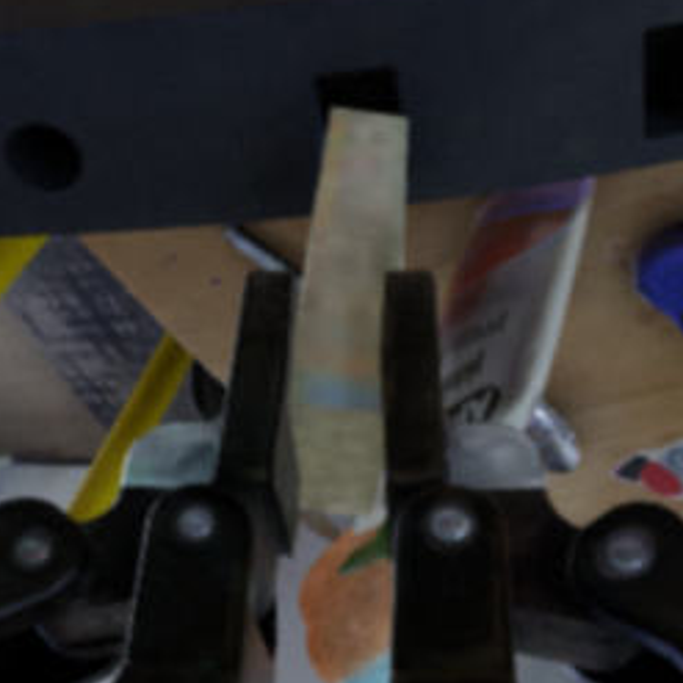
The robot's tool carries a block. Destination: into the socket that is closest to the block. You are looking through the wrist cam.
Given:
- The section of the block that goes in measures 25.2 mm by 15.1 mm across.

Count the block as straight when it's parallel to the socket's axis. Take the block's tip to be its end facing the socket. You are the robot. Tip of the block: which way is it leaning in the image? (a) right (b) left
a
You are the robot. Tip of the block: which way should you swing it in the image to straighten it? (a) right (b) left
b
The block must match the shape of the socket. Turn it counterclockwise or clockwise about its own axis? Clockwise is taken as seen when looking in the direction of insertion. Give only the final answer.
counterclockwise
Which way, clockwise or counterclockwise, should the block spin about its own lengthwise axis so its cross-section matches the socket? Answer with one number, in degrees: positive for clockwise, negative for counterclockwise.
-15
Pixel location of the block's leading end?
(360, 163)
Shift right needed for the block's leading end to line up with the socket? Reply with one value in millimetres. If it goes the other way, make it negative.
0.0
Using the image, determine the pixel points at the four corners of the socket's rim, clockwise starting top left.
(306, 76), (394, 66), (409, 176), (326, 186)
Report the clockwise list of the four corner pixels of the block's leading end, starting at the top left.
(330, 104), (408, 116), (389, 217), (316, 206)
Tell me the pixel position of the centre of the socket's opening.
(359, 128)
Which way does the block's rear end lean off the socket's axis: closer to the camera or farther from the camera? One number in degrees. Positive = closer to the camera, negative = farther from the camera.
0
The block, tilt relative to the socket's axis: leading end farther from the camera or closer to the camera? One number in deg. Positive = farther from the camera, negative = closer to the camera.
0
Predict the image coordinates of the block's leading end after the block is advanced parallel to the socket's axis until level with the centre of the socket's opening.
(359, 129)
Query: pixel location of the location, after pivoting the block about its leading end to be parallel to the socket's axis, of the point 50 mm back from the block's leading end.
(370, 340)
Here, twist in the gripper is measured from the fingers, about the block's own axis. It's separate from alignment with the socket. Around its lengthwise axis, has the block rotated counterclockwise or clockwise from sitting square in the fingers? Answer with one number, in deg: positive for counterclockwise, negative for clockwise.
-10
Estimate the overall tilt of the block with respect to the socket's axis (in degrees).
5°
